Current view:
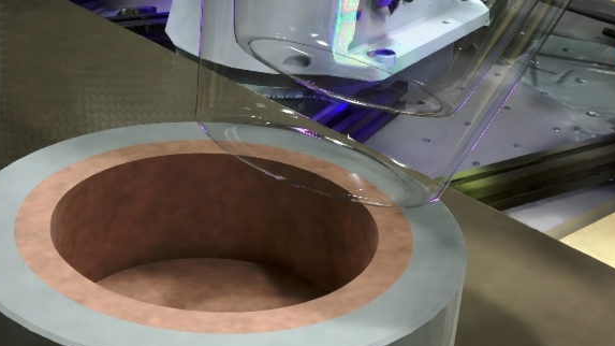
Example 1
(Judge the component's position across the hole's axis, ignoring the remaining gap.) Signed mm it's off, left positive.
-17 mm
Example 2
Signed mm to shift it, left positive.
17 mm
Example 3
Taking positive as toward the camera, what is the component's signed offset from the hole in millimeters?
-5 mm
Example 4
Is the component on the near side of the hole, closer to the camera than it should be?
No
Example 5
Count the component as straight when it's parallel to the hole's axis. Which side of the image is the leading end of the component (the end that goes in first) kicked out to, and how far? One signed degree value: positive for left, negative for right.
15°
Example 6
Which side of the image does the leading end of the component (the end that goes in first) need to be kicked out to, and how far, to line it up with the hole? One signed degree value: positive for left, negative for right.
-15°
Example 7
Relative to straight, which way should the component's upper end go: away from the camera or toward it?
Its upper end should go toward the camera.
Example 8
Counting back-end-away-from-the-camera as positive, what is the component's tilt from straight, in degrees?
11 degrees
